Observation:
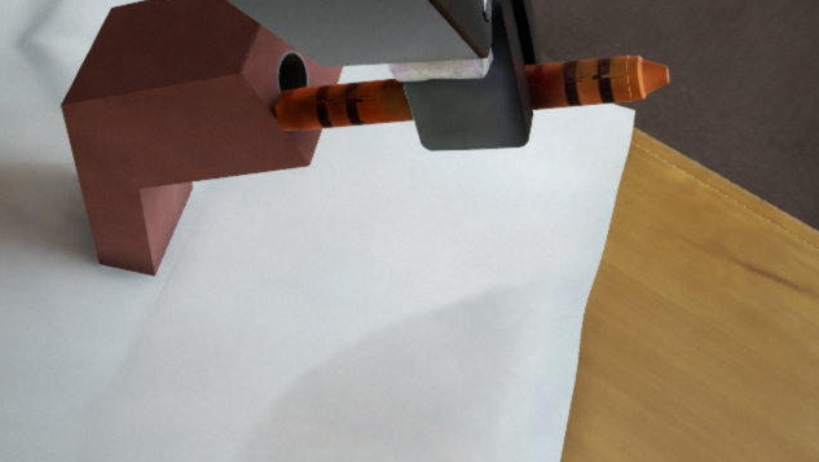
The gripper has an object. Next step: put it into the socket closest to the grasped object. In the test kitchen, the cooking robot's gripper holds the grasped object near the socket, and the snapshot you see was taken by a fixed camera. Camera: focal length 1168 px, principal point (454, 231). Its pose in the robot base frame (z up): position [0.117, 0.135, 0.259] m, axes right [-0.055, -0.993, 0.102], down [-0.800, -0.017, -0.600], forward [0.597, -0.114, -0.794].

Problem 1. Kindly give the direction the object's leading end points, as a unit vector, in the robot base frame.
[0.18, 0.91, -0.37]
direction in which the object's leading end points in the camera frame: [-0.95, 0.06, 0.30]
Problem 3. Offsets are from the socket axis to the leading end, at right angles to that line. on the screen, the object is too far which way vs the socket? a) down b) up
a
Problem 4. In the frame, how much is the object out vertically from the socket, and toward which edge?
6 mm, toward the bottom edge
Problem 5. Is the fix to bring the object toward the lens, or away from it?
Away from the lens, 8 mm.
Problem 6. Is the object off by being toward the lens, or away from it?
Toward the lens, 8 mm.
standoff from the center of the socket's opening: 1 mm
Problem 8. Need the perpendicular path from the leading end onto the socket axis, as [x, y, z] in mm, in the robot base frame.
[9.6, -2.7, -0.1]
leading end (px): (283, 110)
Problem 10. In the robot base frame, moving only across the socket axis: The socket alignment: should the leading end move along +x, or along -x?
+x
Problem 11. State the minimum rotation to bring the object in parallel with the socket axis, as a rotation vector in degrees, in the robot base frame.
[-8, 0, -3]
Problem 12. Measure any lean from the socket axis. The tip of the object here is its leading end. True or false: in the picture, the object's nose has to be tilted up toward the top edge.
False
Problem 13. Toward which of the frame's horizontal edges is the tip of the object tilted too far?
Toward the top edge
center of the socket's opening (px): (293, 79)
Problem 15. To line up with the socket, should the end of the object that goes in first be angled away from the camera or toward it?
away
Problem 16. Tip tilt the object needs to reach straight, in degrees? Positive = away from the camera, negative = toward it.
+8°
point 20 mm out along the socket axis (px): (373, 65)
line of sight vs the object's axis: 65 degrees
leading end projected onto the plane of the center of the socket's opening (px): (278, 111)
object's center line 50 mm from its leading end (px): (513, 88)
